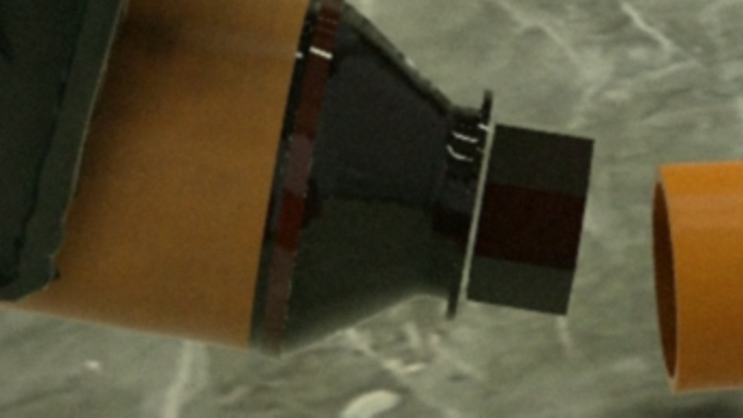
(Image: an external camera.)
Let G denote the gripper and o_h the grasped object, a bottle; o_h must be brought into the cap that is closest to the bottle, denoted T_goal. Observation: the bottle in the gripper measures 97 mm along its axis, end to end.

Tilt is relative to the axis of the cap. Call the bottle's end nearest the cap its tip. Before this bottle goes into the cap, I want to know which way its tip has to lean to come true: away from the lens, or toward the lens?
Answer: Away from the lens
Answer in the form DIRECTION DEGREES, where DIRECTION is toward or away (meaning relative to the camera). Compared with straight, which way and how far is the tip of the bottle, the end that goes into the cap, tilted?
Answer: toward 2
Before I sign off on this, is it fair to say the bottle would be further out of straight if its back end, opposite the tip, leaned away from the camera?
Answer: Yes
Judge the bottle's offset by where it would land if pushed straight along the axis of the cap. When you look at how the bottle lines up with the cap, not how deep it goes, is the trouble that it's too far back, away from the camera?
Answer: No
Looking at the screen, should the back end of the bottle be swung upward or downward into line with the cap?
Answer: downward
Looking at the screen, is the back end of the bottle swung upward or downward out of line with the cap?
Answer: upward
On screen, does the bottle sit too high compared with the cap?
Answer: Yes
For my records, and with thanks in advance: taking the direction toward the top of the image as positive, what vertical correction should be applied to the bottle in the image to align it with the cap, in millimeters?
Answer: -7.3 mm
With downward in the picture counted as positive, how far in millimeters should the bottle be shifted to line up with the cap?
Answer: +7.3 mm
